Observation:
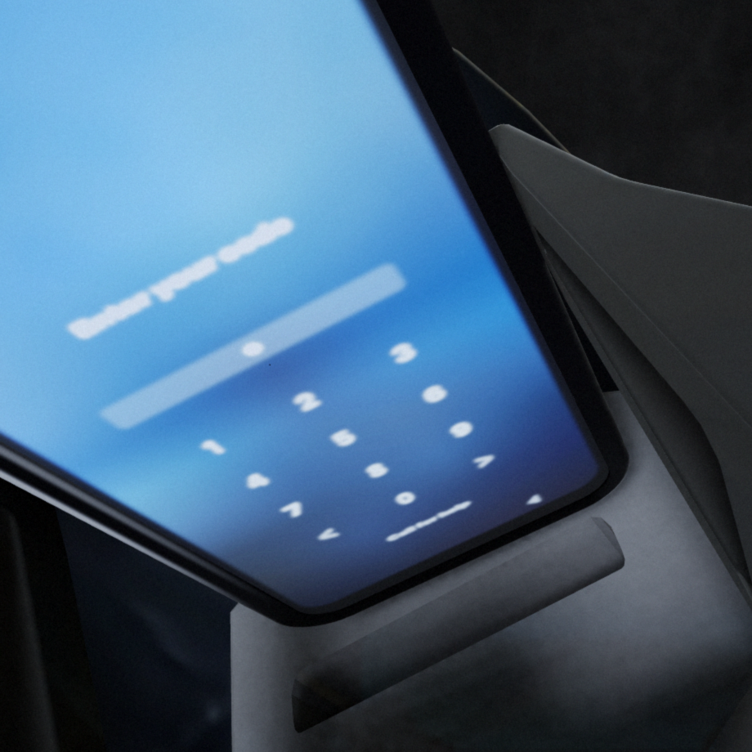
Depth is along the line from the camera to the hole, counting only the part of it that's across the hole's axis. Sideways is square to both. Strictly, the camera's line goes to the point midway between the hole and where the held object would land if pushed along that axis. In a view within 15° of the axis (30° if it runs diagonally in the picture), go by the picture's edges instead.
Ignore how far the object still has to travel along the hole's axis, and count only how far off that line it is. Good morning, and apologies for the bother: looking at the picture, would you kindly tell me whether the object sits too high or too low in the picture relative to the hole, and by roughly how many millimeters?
Too high, by 15 mm

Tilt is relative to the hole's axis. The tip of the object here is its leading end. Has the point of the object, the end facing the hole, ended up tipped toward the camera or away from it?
Away from it

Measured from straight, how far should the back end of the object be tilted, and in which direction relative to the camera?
14°, away from the camera
